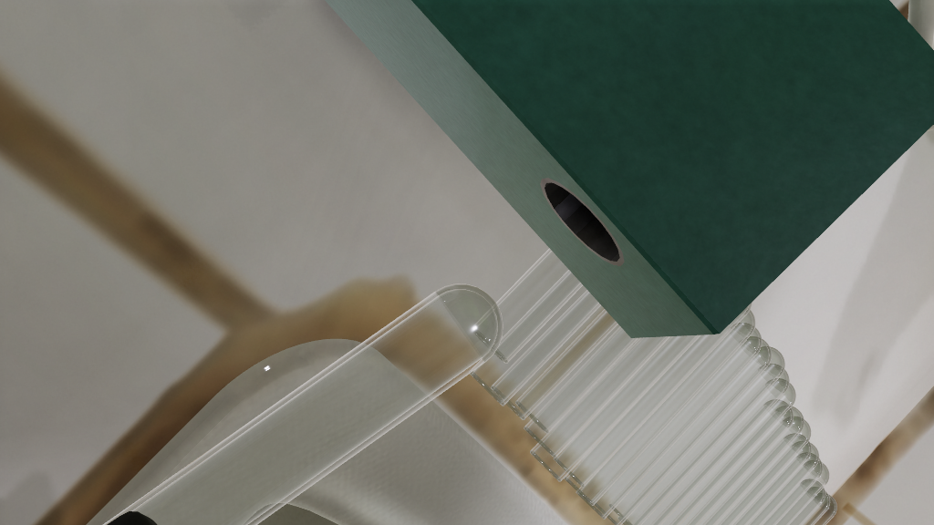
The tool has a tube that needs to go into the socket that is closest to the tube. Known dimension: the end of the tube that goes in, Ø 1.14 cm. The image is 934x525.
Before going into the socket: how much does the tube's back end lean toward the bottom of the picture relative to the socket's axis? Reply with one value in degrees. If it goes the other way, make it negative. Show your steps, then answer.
Leading end at (495, 302)
30 mm back along its center line: (306, 435)
If it were straight, that would be at (324, 461)
The difference has a component of 31.2 px toward the top of the picture
At about 7.81 px/mm, that's 31.2 / 7.81 = 4.0 mm
Its back end leans asin(4.0 / 30) = 8° that way, so its leading end points toward the bottom of the picture
=> -8

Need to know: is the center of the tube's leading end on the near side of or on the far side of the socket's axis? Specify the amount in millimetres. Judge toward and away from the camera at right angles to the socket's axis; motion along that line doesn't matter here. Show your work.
Leading end at (495, 302), socket at (581, 222)
Gap along the axis ≈ 15.0 mm
Pushed straight in, it lands at (577, 226)
Its miss has a component of 5.8 px to the far side
Scale that way ≈ 1.9 px/mm
Offset = 5.8 / 1.9 = 3.1 mm
=> far side, 3.1 mm

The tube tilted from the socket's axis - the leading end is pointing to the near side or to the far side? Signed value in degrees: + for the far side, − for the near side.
-4
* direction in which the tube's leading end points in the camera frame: [0.82, -0.57, 0.07]
